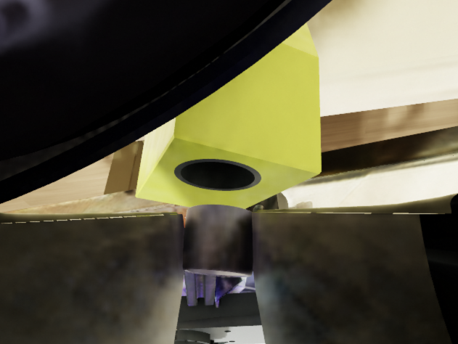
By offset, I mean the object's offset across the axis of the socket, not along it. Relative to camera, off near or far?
Far

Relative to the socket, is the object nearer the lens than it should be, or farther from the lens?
Farther

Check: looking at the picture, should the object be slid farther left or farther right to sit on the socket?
Farther left

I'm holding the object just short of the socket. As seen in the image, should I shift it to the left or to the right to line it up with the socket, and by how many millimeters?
To the left, 1.7 mm

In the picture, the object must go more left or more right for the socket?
More left
